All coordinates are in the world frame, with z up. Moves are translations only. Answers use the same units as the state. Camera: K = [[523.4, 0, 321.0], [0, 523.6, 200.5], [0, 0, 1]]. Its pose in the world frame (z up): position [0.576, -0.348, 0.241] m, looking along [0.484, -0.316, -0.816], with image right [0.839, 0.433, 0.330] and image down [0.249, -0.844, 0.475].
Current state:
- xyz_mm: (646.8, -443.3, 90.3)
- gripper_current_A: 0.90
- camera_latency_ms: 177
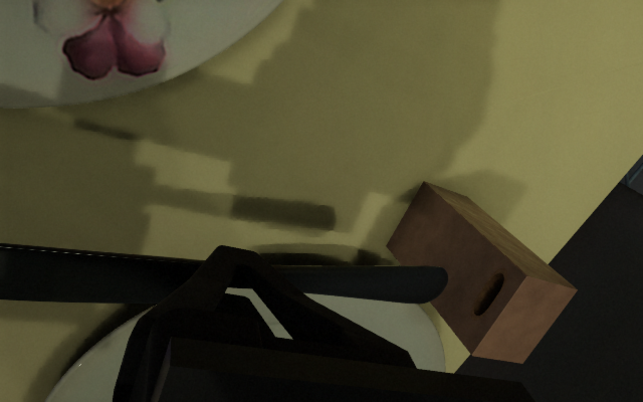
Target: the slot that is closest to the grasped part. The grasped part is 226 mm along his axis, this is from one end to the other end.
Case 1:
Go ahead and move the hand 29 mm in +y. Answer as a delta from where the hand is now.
(0.0, 29.0, 0.0)
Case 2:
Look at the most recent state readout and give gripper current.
0.90 A
